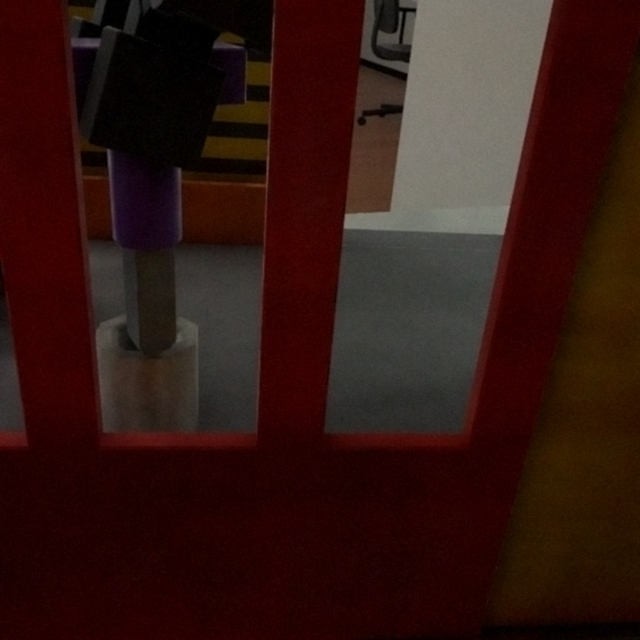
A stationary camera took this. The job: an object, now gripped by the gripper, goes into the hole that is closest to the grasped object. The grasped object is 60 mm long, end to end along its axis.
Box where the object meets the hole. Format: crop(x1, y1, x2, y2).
crop(40, 220, 290, 470)
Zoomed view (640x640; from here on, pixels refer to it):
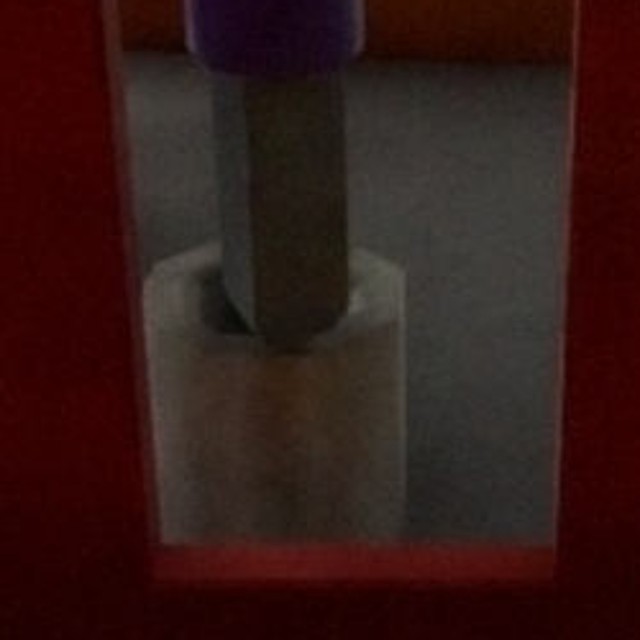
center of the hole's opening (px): (273, 289)
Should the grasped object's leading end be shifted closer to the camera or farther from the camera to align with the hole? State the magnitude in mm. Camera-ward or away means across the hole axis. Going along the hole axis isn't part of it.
farther, 9.6 mm
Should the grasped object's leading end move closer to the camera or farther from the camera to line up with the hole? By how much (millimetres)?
farther, 9.6 mm
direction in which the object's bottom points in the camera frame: [-0.07, 0.89, 0.45]
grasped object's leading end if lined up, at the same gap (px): (272, 271)
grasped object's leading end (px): (287, 326)
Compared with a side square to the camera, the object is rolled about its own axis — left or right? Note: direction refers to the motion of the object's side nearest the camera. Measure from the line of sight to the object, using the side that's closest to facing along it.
right
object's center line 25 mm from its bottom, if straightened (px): (276, 39)
